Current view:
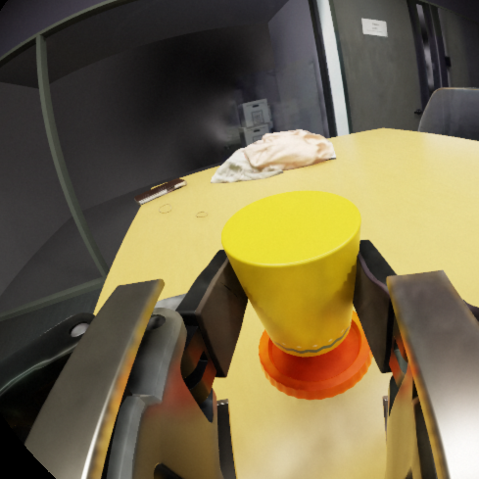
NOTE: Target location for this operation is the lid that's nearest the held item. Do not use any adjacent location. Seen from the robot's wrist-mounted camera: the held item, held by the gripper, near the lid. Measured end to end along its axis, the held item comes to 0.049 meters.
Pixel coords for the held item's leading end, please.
[308, 321]

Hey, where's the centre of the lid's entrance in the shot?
[313, 340]

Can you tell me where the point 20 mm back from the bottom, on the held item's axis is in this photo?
[302, 288]

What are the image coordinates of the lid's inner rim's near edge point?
[323, 379]

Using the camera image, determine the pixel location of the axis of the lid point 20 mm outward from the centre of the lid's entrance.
[306, 309]

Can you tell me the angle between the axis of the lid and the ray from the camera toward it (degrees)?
37

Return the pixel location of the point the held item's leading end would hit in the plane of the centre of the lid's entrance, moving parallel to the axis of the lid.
[311, 332]

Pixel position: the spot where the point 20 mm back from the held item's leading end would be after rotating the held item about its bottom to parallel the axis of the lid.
[300, 286]

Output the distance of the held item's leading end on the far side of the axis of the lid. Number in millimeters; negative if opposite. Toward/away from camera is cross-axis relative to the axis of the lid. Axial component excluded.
4.6

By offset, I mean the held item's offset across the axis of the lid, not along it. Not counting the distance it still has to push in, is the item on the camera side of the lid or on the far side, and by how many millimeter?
On the far side, 4.6 mm.

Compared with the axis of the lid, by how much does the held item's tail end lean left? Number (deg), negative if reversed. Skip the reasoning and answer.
-1

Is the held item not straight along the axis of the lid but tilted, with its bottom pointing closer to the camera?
no

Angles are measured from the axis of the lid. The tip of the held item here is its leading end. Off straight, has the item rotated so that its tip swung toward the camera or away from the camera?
Away from the camera

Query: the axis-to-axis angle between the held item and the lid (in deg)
4
